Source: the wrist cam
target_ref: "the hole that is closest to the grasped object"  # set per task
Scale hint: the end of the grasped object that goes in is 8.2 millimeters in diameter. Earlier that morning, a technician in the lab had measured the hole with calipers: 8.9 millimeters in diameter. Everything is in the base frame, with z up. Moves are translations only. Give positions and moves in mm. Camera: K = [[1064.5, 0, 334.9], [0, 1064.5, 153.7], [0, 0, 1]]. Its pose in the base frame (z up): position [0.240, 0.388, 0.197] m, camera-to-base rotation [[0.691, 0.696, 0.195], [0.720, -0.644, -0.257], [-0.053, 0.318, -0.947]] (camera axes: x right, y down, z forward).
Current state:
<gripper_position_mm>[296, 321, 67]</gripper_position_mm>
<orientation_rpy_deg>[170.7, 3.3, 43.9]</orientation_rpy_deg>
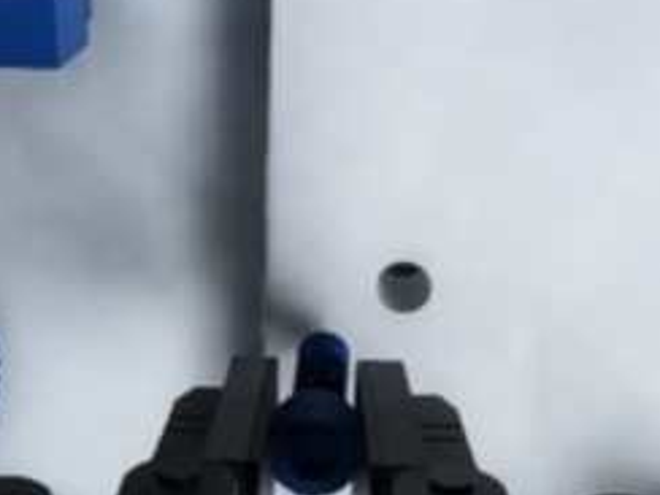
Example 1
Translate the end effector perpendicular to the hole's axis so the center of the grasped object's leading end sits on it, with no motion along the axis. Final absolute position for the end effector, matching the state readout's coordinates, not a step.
[298, 337, 67]
